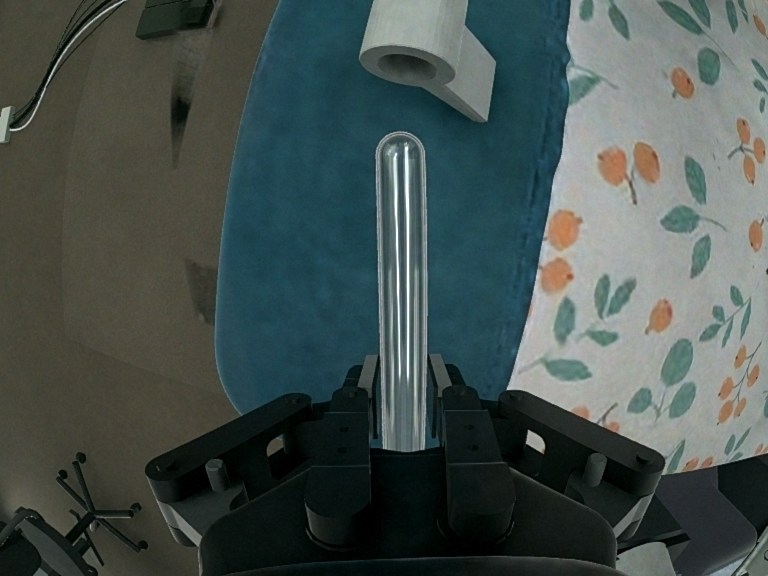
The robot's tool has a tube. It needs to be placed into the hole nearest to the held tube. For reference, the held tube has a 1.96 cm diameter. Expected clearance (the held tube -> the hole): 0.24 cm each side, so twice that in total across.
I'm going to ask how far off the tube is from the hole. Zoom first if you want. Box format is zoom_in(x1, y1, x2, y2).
zoom_in(190, 10, 580, 400)
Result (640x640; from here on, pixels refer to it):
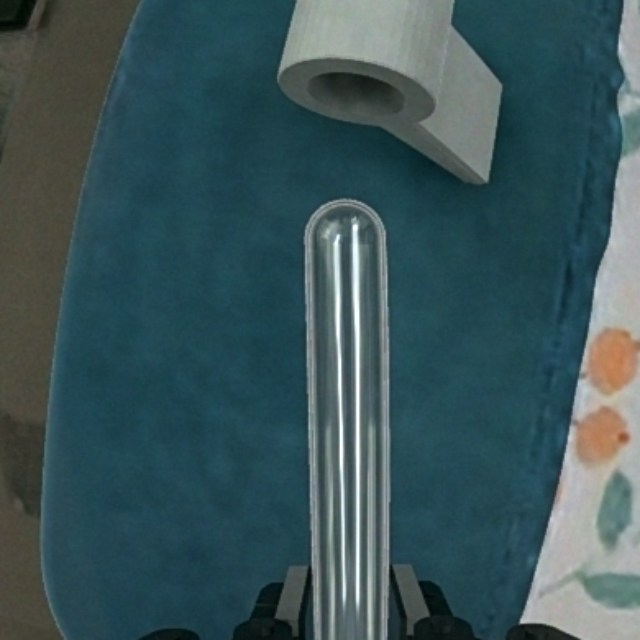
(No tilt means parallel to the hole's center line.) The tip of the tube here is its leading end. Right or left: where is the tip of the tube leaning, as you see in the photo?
left
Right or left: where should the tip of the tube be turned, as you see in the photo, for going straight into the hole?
right
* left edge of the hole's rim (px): [306, 86]
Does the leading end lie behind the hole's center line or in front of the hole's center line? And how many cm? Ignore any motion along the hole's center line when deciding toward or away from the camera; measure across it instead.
behind, 0.74 cm
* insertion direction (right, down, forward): [0.19, -0.96, -0.19]
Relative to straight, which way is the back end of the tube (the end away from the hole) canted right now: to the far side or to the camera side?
Camera side
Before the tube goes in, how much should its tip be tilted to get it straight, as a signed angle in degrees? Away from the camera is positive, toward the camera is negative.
-2°
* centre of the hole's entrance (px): [356, 95]
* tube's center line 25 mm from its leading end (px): [346, 299]
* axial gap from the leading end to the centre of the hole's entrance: 2.59 cm
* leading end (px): [344, 201]
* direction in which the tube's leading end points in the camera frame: [-0.02, -0.99, -0.17]
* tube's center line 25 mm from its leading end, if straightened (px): [325, 298]
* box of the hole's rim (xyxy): [306, 72, 406, 115]
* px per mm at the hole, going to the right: 4.2
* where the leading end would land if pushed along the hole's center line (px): [362, 108]
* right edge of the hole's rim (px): [406, 105]
